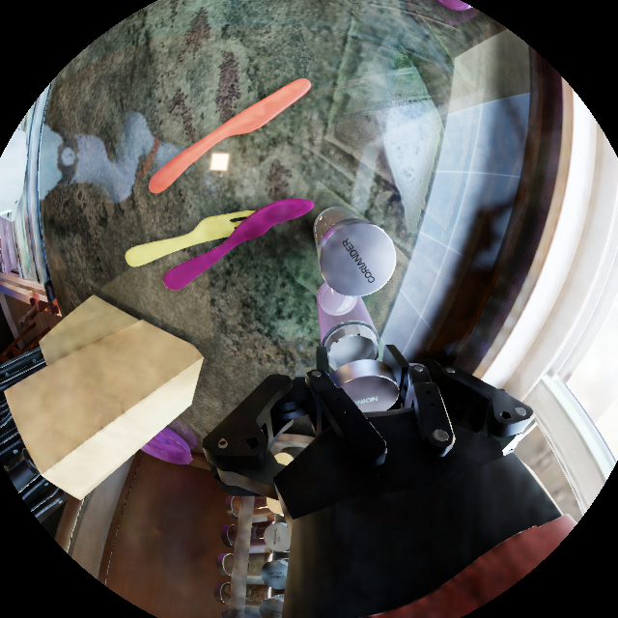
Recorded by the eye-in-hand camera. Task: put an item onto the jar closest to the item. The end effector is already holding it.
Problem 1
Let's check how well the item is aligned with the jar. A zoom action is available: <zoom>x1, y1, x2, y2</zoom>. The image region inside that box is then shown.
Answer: <zoom>300, 300, 430, 430</zoom>
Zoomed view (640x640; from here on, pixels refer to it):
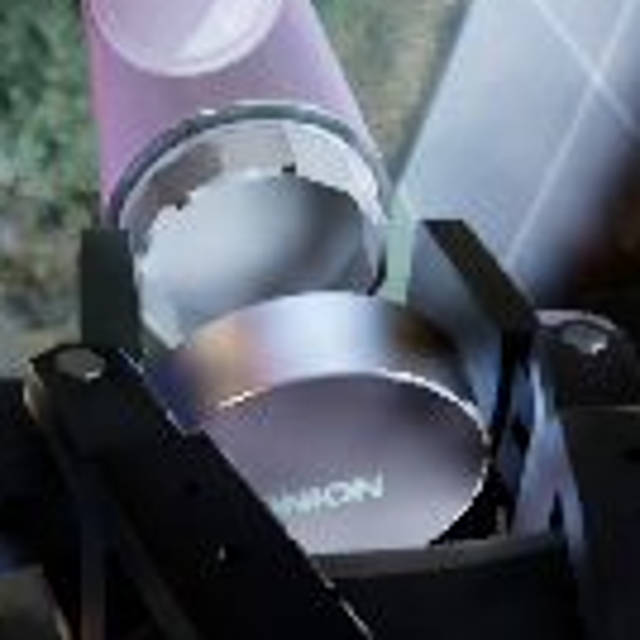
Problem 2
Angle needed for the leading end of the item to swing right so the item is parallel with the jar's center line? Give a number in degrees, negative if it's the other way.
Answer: -1
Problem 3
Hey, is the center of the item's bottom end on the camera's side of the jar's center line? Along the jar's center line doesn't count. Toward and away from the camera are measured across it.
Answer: No
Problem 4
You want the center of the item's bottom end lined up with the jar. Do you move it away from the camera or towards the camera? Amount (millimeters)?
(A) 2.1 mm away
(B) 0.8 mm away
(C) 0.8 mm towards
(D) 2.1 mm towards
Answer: D
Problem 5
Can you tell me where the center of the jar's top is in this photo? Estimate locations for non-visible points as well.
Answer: [261, 272]
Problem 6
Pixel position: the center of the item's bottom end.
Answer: [298, 417]
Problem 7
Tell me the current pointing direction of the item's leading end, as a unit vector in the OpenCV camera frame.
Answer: [0.00, -0.51, 0.86]
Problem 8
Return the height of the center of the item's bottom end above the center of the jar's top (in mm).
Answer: 25.8 mm
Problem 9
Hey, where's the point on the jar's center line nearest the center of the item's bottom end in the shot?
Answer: [294, 407]
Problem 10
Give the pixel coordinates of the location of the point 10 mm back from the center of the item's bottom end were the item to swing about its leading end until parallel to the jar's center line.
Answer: [312, 478]
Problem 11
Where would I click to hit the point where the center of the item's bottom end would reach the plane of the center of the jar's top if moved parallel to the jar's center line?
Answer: [265, 282]
